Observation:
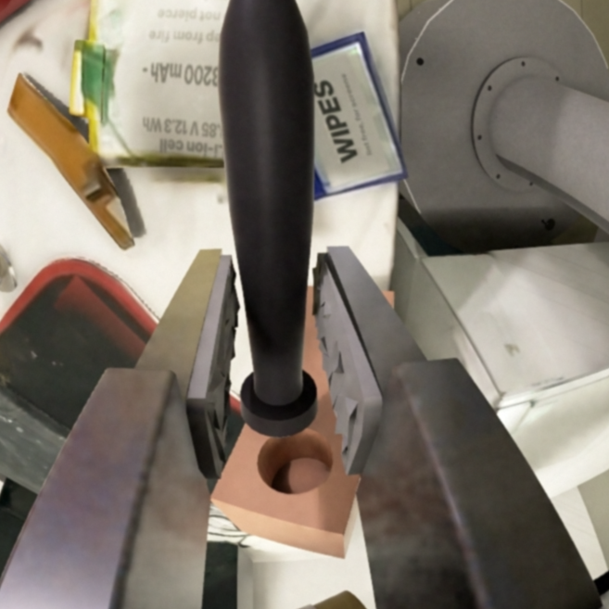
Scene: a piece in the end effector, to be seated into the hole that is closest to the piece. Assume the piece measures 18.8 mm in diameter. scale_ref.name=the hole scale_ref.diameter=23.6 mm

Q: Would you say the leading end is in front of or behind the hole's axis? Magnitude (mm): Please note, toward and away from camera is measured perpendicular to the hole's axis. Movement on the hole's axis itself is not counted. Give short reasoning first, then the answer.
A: Leading end at (279, 411), hole at (294, 459)
Gap along the axis ≈ 27.8 mm
Pushed straight in, it lands at (294, 458)
Its miss has a component of 0.9 px away from the viewer
Scale that way ≈ 2.79 px/mm
Offset = 0.9 / 2.79 = 0.3 mm
So: 0.3 mm behind
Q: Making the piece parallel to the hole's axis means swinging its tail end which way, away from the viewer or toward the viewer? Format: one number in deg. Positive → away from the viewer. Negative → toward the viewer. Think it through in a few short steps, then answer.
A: If it were straight, the piece would be seen about 35° from end-on
It's seen about 38° from end-on
Its tail end leans 38 - 35 = 3° away from the viewer, so its leading end points toward the viewer
So: -3
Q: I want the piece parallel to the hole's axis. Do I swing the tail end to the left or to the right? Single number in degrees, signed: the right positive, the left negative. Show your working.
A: Leading end at (279, 411)
50 mm back along its center line: (271, 219)
If it were straight, that would be at (226, 234)
The difference has a component of 47.8 px to the right
At about 6.13 px/mm, that's 47.8 / 6.13 = 7.8 mm
Its tail end leans asin(7.8 / 50) = 9° that way, so its leading end points to the left
So: -9
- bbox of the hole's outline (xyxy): [256, 427, 333, 494]
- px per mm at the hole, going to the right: 3.2
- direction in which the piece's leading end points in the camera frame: [0.04, 0.85, 0.53]
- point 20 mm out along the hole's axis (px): (284, 428)
